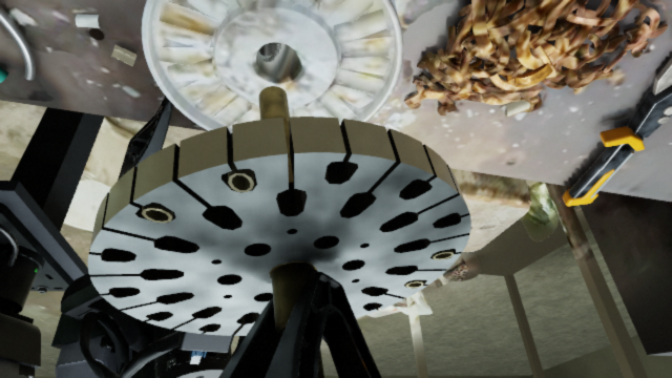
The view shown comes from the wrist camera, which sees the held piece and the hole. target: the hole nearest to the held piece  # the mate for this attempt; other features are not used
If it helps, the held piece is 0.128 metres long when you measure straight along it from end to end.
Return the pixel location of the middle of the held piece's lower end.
[272, 96]
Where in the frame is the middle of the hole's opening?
[277, 63]
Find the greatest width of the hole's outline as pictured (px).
49 px
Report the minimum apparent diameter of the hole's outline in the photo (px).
39 px
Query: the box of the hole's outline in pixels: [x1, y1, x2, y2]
[252, 43, 301, 82]
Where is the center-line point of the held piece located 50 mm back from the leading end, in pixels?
[282, 181]
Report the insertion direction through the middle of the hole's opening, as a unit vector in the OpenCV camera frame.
[-0.04, -0.81, 0.59]
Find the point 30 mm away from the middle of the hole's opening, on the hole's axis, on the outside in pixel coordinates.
[274, 103]
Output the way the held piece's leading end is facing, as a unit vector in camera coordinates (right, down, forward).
[-0.16, -0.80, 0.58]
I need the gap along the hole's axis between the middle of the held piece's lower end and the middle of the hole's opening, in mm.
33.4 mm
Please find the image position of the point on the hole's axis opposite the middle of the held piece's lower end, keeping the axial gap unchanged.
[274, 108]
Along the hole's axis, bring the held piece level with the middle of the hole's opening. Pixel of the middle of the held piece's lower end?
[275, 52]
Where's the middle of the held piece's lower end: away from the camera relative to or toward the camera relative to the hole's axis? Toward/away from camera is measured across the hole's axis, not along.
toward
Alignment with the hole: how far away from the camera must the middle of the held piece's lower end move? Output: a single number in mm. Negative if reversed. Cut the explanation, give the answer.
7.0
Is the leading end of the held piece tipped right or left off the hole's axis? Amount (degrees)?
left, 7°
